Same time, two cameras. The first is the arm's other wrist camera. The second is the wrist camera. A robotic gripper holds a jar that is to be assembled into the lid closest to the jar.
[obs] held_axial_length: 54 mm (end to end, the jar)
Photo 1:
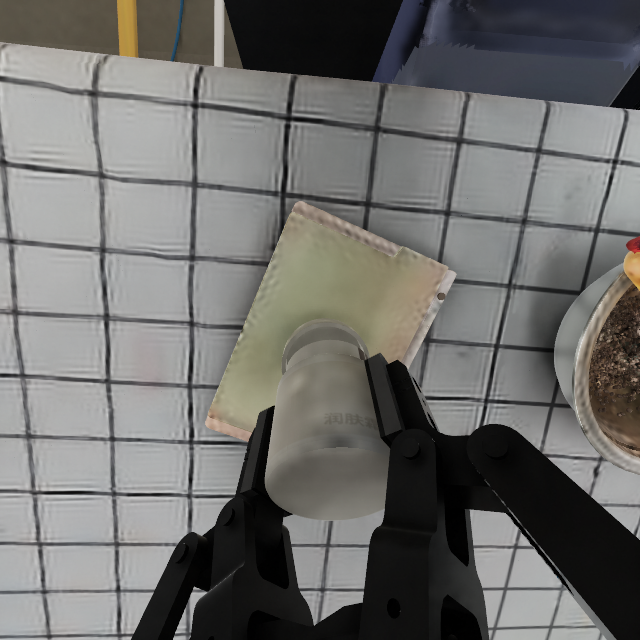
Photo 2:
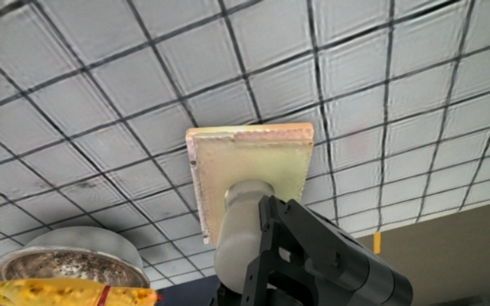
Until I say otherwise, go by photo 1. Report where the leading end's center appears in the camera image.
(329, 374)
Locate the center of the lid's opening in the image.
(326, 366)
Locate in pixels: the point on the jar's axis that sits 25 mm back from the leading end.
(331, 416)
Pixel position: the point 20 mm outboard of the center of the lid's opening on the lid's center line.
(330, 381)
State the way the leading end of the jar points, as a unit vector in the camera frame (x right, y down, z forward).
[-0.02, -0.54, 0.84]
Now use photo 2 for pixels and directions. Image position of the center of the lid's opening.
(251, 208)
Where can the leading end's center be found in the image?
(252, 218)
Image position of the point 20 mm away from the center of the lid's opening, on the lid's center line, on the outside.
(254, 228)
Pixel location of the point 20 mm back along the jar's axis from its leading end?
(252, 233)
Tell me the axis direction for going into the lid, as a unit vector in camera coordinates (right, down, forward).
[-0.08, -0.61, 0.79]
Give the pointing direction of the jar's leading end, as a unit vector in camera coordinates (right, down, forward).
[0.04, -0.28, 0.96]
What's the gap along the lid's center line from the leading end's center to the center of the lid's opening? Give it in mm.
11 mm
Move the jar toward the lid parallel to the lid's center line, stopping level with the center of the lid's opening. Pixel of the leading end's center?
(251, 208)
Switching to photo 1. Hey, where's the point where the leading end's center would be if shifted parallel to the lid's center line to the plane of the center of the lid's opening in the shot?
(327, 366)
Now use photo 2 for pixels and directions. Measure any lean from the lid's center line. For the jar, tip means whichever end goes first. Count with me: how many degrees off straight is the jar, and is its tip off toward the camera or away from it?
22 degrees, away from the camera.
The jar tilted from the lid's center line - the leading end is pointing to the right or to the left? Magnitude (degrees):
Right, 4°
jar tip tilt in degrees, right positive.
4
